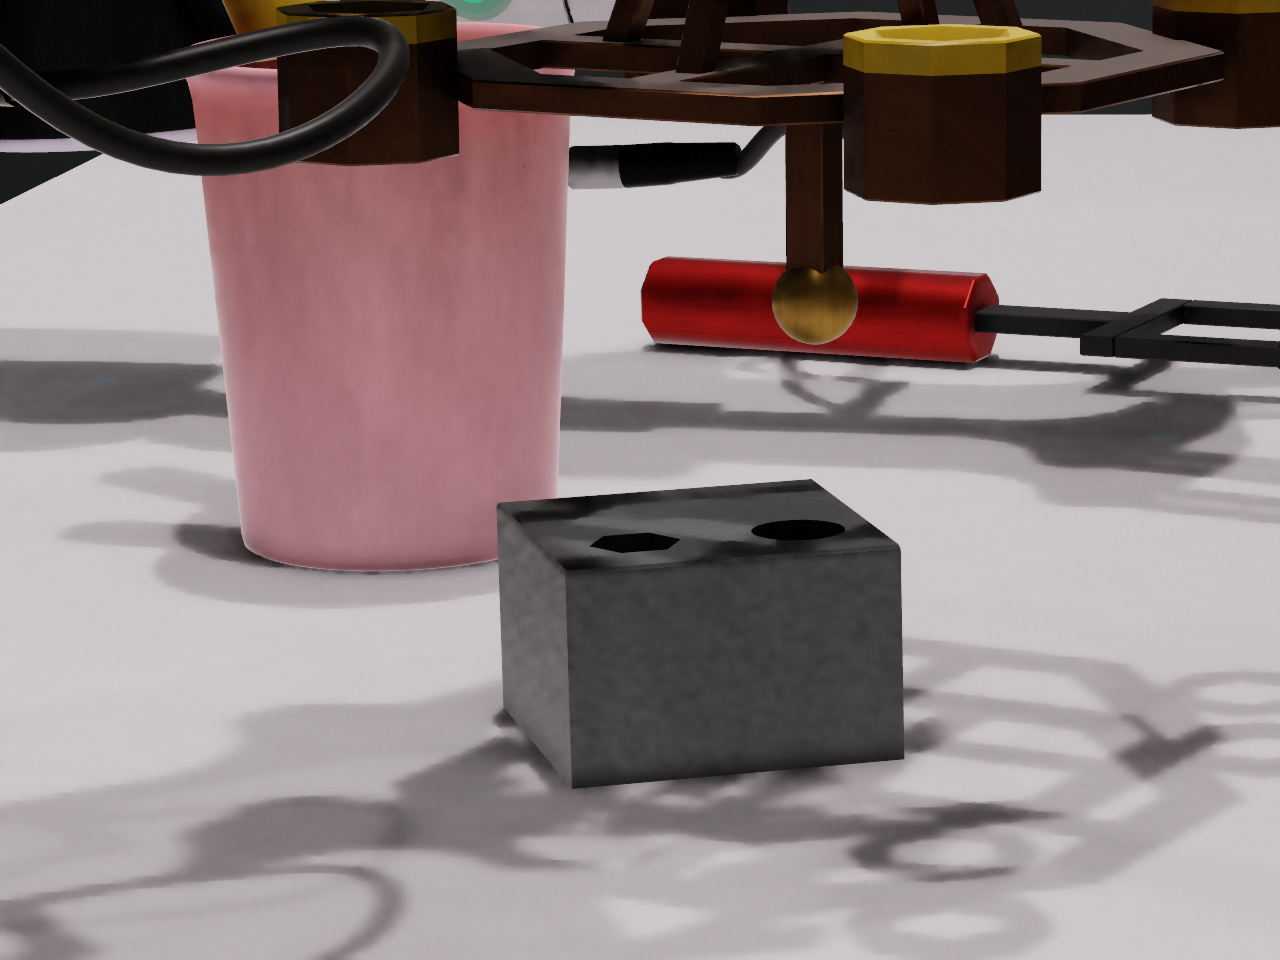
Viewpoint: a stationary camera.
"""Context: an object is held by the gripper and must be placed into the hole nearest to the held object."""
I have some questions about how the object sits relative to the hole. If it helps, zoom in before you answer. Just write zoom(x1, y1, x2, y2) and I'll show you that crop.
zoom(510, 100, 1180, 770)
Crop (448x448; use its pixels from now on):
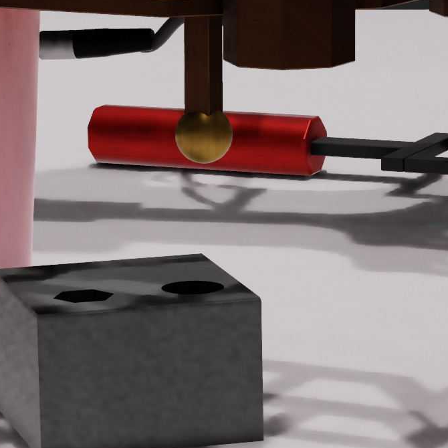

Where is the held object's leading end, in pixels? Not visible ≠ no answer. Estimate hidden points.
[204, 163]

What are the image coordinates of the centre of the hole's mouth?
[192, 287]

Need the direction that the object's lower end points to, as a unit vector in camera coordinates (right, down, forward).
[0.01, 0.98, 0.19]

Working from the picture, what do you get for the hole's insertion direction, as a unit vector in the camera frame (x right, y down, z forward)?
[0.03, 0.98, 0.21]

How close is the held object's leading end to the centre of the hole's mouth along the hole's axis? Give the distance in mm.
27 mm

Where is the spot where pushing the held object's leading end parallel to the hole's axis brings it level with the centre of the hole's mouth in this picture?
[206, 289]

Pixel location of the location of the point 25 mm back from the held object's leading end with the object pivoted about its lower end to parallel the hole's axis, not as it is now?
[201, 44]

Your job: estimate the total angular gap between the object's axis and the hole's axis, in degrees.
1 degree
